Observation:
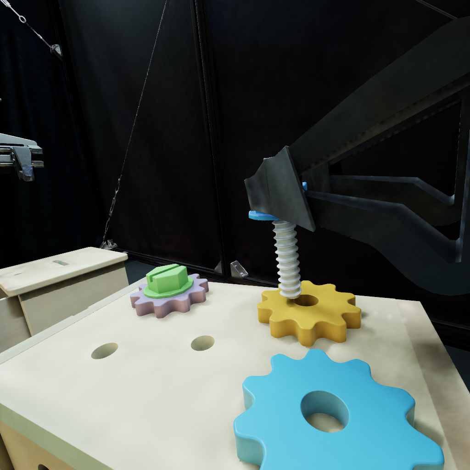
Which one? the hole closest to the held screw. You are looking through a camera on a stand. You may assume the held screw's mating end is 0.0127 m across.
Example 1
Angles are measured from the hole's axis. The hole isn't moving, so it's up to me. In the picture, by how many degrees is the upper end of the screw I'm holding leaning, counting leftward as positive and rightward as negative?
2°

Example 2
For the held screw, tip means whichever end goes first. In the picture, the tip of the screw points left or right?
right

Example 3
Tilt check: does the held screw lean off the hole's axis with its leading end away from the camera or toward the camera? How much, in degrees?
away, 3°

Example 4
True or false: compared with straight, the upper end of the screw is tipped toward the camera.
True
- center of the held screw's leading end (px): (289, 294)
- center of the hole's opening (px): (305, 300)
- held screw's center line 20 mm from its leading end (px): (286, 261)
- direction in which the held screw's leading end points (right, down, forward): [0.15, 0.96, 0.25]
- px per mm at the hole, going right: 1.9
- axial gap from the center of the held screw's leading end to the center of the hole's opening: 3.7 mm
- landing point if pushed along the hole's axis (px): (290, 301)
